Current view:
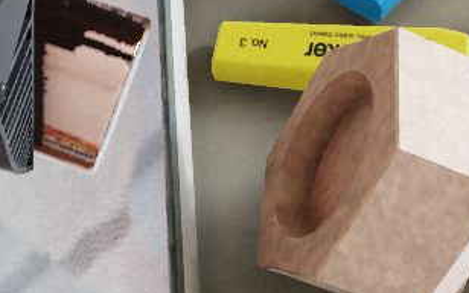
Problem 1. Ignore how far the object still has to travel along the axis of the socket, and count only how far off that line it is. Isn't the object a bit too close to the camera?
No
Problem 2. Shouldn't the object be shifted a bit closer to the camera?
Yes
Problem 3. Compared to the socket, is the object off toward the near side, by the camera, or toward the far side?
Toward the far side, 6.6 mm.
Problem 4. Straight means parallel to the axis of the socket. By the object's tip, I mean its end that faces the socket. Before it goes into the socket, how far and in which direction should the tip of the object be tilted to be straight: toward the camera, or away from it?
12° away from the camera
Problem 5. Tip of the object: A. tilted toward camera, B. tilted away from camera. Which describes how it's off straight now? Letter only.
A
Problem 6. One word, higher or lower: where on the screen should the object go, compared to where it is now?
higher
